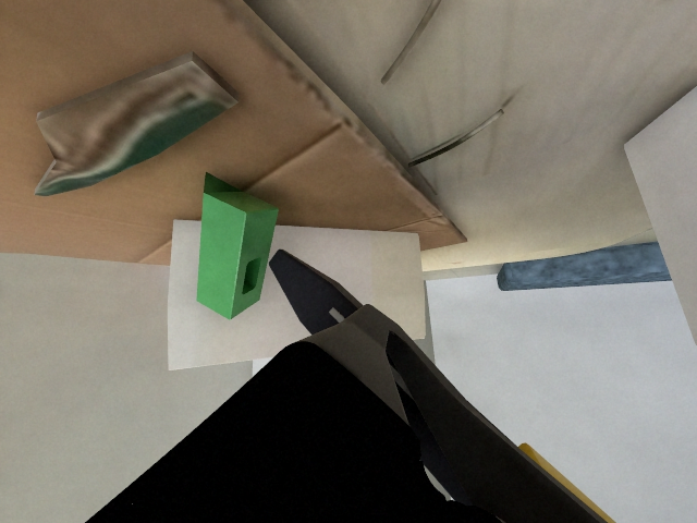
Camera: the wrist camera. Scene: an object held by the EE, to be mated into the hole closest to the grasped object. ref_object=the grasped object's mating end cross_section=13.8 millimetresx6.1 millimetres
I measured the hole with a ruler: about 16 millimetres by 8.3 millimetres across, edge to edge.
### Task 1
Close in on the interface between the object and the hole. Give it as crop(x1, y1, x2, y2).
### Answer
crop(200, 150, 390, 340)
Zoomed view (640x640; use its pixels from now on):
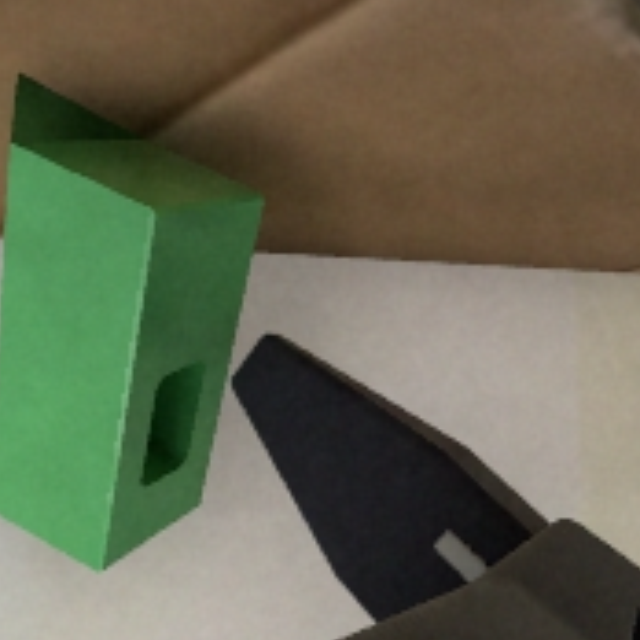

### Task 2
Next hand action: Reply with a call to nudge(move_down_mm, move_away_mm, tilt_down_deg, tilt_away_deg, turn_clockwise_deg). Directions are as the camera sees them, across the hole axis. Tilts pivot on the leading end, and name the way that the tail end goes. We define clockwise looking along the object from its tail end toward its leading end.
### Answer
nudge(11.3, 4.6, -17, 2, -16)

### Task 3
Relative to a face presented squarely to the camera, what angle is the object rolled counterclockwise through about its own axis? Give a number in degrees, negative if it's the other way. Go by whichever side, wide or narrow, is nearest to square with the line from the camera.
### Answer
24

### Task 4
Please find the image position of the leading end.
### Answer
(251, 356)

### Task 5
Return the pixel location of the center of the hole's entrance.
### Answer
(173, 424)

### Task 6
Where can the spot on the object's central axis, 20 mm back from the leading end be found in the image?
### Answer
(364, 472)

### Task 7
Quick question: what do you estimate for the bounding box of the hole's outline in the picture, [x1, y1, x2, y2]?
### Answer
[139, 357, 207, 491]

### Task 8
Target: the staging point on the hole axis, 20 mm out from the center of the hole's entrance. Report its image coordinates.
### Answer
(312, 497)

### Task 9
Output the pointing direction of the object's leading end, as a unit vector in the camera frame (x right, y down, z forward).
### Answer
[-0.72, -0.65, 0.26]

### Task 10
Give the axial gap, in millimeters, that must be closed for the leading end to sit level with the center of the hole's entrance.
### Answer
7 mm

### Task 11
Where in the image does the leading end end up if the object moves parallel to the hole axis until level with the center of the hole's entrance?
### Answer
(204, 332)

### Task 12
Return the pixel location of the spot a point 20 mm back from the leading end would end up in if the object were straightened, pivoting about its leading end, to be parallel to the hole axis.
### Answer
(398, 429)
